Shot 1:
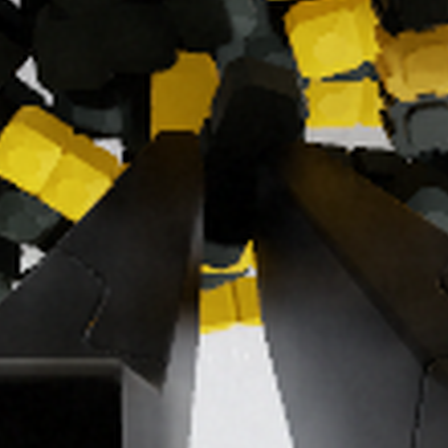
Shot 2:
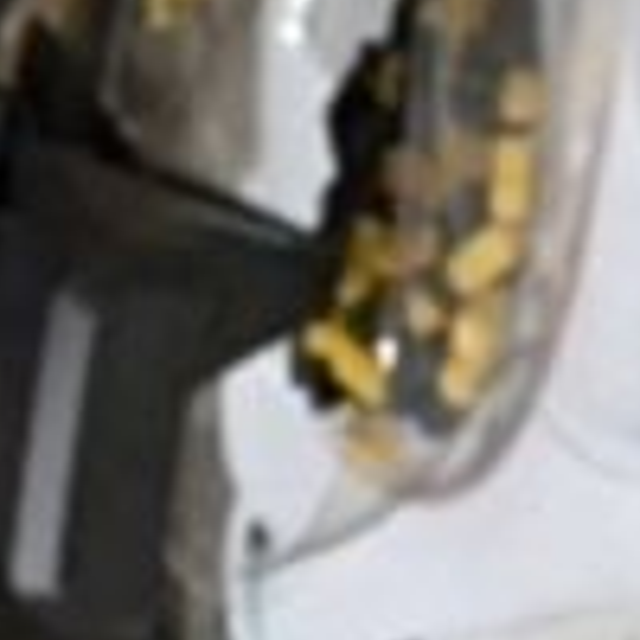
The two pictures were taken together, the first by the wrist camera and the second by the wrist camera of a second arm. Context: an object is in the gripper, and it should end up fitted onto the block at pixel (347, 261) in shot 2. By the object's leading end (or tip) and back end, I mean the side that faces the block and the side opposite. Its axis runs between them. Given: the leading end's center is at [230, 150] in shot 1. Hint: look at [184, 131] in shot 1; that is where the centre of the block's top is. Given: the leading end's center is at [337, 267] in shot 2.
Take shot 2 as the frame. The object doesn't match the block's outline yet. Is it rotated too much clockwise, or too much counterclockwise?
It's rotated too much clockwise.
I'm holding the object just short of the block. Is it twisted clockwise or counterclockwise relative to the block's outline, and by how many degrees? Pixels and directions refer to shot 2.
Clockwise, 17 degrees.
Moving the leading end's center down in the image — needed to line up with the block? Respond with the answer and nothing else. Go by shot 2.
No
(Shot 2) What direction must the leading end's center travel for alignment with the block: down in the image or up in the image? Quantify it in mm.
Up, 1.2 mm
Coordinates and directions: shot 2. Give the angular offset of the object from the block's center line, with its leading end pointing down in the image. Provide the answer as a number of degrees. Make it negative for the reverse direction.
-1
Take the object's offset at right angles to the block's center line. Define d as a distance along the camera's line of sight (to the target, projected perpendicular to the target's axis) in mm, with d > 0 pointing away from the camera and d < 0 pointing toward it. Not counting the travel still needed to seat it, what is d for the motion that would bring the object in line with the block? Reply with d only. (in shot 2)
4.7
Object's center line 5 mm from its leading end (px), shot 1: [234, 174]
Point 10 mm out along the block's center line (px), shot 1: [189, 177]
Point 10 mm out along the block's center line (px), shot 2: [308, 258]
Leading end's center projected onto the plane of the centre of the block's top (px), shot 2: [356, 268]
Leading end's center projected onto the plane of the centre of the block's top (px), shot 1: [226, 127]
